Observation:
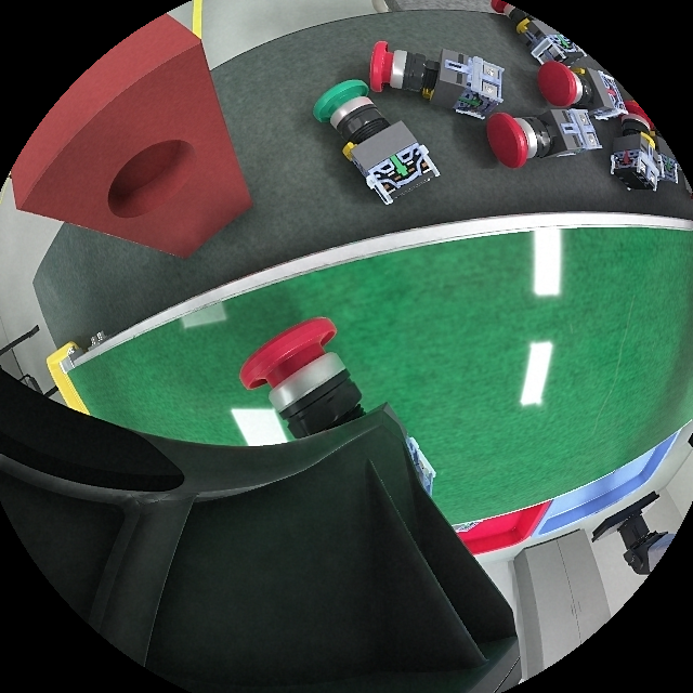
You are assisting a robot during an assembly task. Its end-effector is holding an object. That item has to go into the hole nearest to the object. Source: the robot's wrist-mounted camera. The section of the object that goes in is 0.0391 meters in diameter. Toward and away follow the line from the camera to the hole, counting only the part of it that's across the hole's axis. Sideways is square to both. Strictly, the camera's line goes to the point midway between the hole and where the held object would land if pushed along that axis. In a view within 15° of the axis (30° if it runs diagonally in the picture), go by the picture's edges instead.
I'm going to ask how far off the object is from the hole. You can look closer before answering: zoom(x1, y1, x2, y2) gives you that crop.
zoom(0, 40, 420, 460)
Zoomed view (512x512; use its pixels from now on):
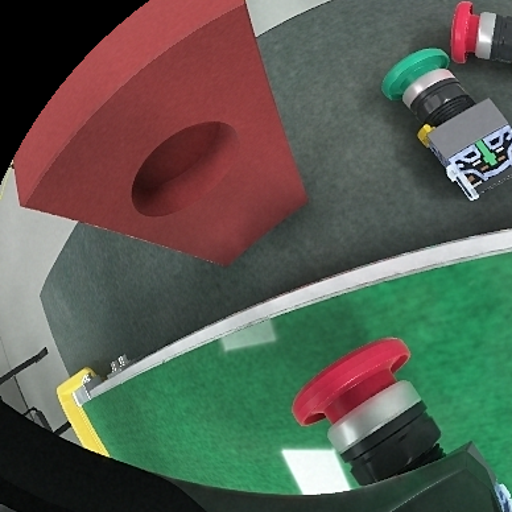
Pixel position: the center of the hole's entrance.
[187, 171]
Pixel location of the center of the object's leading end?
[342, 368]
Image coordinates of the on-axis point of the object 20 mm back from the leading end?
[379, 425]
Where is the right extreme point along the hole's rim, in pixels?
[239, 136]
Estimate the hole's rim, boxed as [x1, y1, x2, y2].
[131, 121, 239, 216]
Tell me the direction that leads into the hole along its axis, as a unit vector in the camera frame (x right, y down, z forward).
[-0.57, -0.77, -0.29]
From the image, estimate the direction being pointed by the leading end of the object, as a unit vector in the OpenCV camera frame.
[-0.56, -0.82, 0.07]
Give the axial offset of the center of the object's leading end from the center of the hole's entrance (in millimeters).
83.7
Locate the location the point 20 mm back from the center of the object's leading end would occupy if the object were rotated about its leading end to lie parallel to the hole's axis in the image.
[383, 417]
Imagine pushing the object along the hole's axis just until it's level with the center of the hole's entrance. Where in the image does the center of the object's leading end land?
[197, 167]
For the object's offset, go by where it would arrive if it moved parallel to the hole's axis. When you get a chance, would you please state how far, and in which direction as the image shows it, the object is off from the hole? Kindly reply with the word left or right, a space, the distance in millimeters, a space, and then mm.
right 3.4 mm
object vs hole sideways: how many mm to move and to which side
3.4 mm, left
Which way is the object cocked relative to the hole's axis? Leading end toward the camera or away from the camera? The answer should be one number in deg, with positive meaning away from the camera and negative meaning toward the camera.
20
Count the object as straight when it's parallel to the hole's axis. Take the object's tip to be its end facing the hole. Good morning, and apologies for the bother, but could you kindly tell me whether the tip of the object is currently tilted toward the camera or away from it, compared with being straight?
Away
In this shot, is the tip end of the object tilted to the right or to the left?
It's tilted to the right.
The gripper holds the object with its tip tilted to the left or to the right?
The tip is tilted to the right.
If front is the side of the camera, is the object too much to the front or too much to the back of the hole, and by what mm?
Too much to the back, 1.7 mm.
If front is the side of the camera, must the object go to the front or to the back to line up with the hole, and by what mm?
To the front, 1.7 mm.
